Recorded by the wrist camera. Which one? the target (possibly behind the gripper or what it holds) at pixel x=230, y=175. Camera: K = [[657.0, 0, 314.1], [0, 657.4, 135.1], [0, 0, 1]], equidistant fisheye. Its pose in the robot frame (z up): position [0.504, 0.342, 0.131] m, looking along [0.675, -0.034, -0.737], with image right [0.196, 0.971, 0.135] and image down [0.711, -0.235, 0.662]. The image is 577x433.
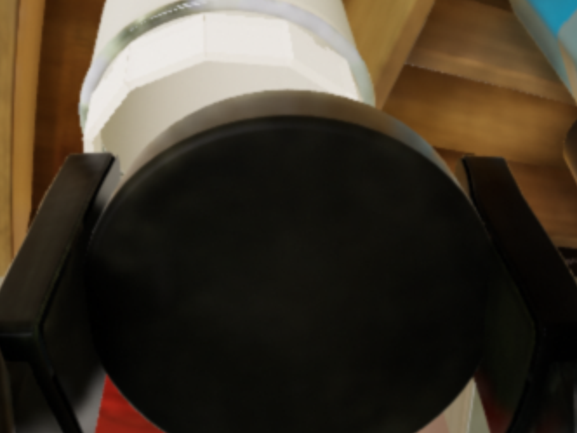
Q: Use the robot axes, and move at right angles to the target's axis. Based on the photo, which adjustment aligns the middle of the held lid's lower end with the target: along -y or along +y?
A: -y

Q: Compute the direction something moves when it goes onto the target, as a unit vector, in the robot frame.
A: [0.00, 0.00, -1.00]

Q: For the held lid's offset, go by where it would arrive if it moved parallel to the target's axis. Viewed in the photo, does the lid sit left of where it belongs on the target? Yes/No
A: No

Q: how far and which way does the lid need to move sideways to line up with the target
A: 7 mm left

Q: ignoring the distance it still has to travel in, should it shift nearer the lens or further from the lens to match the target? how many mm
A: nearer the lens, 2 mm

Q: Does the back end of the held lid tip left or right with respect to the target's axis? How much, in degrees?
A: 4° left

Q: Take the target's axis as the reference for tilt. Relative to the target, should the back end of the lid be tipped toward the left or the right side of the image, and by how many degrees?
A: Toward the right side, 4 degrees

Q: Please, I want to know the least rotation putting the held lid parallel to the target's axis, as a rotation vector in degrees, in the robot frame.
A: [1, 25, 0]

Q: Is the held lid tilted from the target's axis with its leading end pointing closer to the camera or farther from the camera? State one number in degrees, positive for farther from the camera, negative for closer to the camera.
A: +25

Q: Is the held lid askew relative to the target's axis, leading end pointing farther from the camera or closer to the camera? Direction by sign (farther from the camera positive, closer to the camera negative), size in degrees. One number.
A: +25

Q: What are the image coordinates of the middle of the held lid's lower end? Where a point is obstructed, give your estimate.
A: (288, 271)

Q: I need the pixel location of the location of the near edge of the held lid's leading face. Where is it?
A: (280, 85)

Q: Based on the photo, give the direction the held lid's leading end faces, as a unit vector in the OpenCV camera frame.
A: [-0.05, -0.29, 0.96]

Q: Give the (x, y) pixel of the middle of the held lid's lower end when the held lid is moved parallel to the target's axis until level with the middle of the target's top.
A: (276, 181)

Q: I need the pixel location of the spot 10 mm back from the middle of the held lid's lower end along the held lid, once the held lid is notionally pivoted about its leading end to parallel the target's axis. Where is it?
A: (297, 334)
